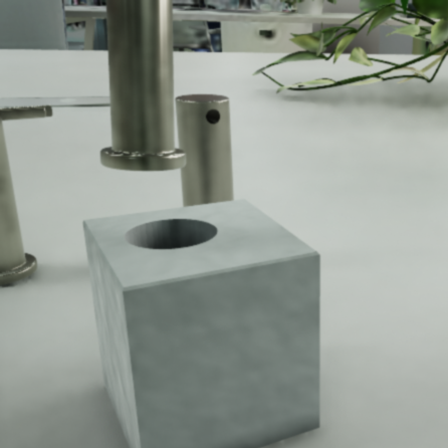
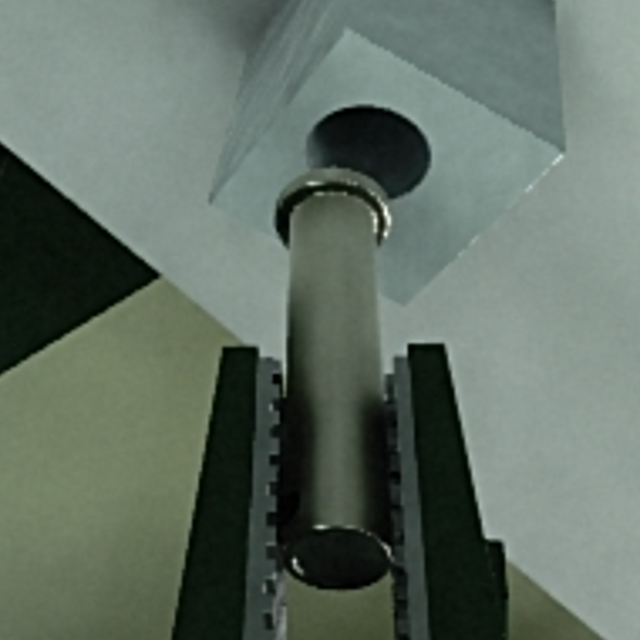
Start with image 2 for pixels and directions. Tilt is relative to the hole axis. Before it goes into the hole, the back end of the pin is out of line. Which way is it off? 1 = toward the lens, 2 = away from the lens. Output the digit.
1

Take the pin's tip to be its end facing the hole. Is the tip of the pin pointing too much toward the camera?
No

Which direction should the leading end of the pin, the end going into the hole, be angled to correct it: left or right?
right

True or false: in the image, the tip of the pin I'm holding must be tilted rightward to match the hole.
True

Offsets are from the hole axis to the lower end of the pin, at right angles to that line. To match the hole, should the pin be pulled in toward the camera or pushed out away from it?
Pushed out

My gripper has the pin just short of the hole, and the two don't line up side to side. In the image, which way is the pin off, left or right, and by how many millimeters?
Left, 4.6 mm
